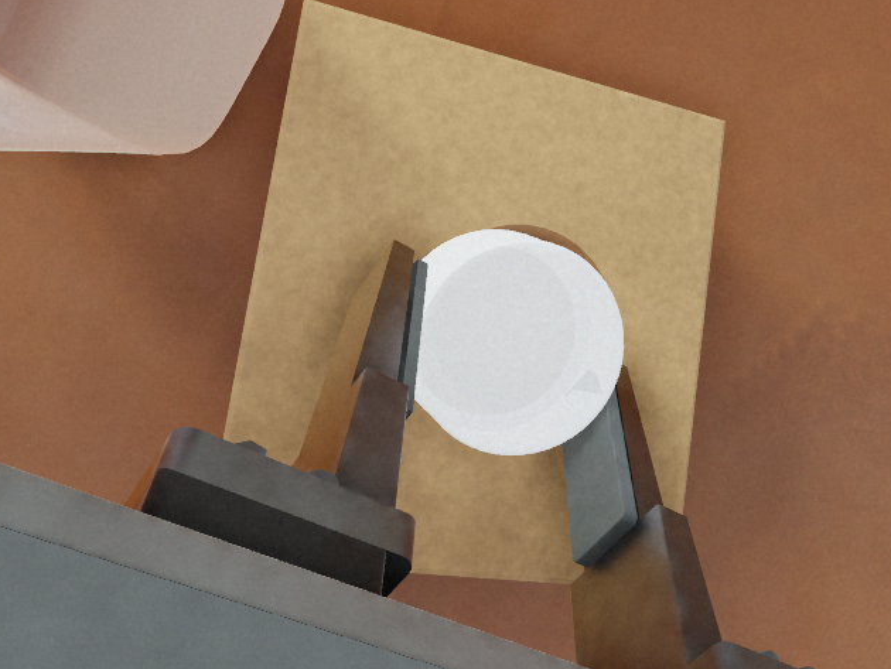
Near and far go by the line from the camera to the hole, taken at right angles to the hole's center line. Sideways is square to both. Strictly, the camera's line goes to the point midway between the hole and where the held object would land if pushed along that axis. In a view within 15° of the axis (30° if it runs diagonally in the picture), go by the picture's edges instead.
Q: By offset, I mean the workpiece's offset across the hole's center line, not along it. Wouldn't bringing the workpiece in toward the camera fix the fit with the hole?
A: No

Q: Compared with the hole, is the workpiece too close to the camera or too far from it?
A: Too close

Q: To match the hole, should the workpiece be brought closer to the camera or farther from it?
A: Farther

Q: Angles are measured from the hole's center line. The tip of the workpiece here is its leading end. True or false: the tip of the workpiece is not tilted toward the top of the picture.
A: False
